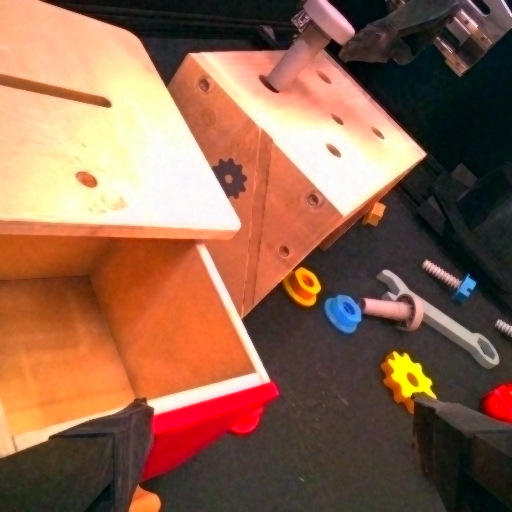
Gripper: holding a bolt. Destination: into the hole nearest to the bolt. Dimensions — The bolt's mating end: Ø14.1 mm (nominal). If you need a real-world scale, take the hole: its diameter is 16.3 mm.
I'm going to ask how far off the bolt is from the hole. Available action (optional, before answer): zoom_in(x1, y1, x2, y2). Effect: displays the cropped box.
zoom_in(230, 10, 350, 130)
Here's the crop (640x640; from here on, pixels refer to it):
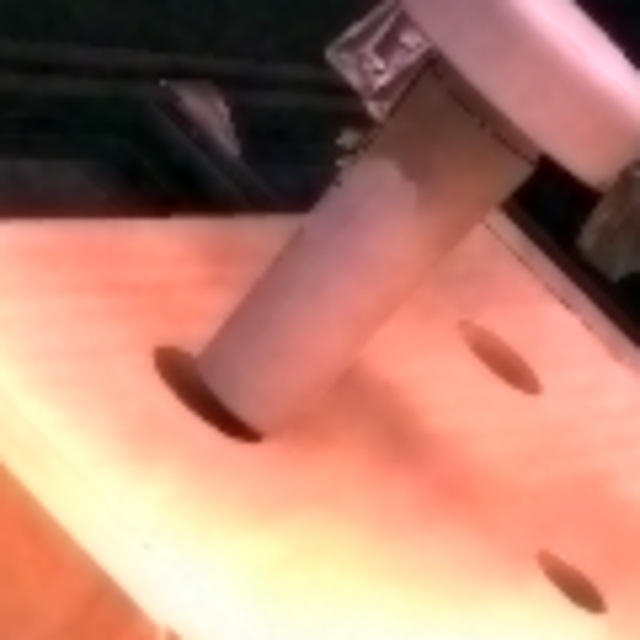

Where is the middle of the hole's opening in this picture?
[209, 394]

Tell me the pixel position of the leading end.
[237, 400]

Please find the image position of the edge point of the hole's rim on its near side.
[194, 413]

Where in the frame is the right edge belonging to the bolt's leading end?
[280, 439]

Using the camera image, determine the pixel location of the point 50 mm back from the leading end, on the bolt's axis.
[527, 57]

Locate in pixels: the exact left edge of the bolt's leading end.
[193, 360]

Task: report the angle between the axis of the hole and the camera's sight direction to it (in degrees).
70°

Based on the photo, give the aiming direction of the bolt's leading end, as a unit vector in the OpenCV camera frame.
[-0.63, 0.62, 0.47]

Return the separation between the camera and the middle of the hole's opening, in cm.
37.4 cm

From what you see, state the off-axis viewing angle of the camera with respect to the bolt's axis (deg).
76°

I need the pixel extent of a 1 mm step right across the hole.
8.6

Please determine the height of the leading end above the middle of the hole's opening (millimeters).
1.1 mm

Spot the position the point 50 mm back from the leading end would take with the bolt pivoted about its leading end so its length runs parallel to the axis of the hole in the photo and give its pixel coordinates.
[508, 49]

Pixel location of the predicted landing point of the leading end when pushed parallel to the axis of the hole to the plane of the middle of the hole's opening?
[231, 407]

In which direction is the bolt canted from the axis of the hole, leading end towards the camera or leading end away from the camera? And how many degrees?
Towards, 5°

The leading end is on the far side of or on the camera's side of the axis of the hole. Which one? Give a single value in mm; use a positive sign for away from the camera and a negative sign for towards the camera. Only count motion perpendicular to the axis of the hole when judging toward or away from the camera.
1.5

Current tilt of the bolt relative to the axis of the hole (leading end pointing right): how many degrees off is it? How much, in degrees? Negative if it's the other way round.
-3
